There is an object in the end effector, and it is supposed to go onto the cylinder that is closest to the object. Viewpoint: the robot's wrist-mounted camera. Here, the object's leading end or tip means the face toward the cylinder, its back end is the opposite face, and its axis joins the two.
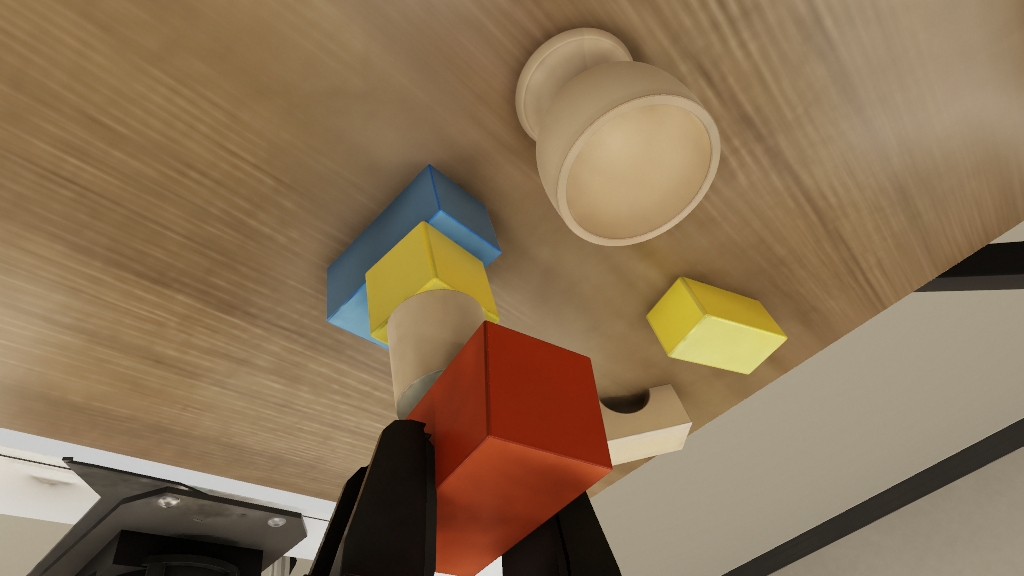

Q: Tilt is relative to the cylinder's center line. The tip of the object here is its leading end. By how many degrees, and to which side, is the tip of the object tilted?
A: 10° to the right
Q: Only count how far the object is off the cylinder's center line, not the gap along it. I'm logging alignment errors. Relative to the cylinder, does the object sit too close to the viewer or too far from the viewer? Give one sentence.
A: It sits too close to the viewer.
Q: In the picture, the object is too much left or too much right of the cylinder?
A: Too much right
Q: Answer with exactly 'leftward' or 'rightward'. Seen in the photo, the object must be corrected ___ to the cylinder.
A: leftward
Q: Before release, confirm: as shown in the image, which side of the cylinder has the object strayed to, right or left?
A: Right
